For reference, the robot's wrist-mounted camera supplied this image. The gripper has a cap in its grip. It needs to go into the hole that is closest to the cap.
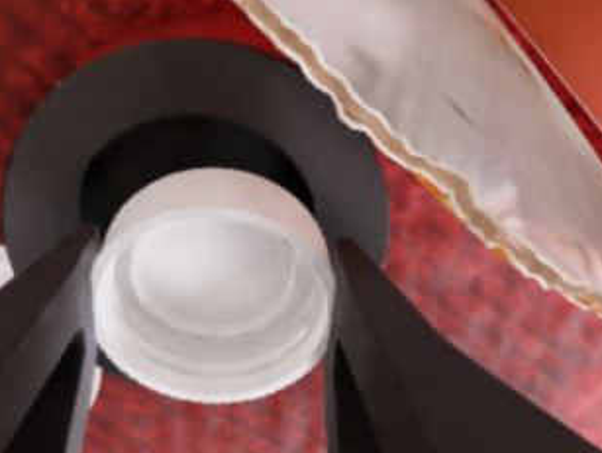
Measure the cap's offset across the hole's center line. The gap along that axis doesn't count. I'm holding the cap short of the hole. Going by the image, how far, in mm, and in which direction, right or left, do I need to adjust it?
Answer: 4.1 mm, left
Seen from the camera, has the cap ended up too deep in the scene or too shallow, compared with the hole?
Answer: Too deep
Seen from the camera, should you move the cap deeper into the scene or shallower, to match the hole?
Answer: Shallower
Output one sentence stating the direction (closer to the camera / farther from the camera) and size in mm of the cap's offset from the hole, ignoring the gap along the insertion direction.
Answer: The cap is 2.5 mm farther from the camera.
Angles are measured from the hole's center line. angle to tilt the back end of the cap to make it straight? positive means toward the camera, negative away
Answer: +9°
